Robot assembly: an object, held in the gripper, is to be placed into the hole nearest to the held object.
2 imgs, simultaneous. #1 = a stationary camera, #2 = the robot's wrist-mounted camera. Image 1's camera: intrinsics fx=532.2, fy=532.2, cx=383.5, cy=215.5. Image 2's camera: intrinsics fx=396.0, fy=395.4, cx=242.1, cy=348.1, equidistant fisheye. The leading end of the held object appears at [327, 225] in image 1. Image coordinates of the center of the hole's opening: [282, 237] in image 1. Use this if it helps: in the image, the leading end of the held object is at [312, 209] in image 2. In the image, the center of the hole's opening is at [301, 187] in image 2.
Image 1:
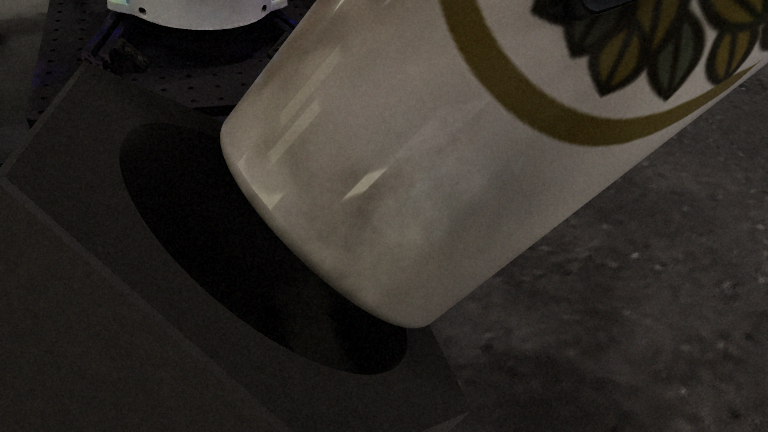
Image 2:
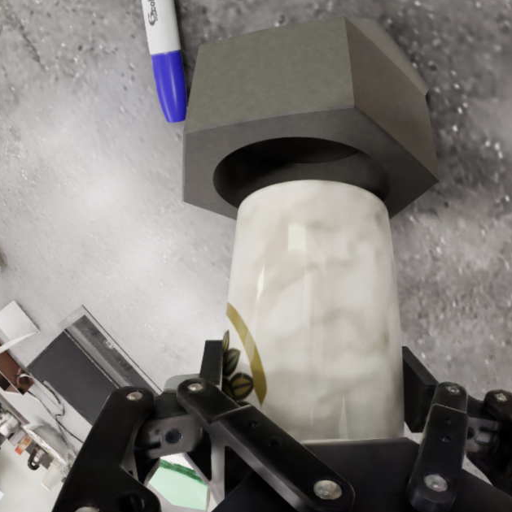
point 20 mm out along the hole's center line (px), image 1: [339, 172]
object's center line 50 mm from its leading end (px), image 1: [482, 70]
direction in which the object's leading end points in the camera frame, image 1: [-0.70, 0.69, 0.18]
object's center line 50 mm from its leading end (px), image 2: [312, 321]
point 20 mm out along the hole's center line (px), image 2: [300, 229]
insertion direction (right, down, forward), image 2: [0.07, -0.99, 0.09]
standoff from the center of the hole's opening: 0.69 cm
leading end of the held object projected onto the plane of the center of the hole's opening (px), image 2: [312, 196]
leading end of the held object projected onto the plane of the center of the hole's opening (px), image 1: [308, 246]

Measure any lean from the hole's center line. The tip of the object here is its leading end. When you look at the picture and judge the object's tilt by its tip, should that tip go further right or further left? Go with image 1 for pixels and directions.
The tip should go further right.

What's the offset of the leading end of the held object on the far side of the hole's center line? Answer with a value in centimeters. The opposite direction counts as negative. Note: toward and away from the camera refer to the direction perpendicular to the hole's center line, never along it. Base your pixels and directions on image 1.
0.66

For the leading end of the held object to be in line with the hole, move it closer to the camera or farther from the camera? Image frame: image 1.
closer

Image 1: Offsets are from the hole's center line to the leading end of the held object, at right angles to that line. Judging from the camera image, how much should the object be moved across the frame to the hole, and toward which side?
6.0 mm toward the left

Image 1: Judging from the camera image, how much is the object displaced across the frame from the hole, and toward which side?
6.0 mm toward the right

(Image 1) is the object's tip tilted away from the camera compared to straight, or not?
no

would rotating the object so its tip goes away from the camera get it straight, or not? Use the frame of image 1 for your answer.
yes

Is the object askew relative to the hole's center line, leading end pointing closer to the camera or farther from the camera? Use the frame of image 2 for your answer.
closer
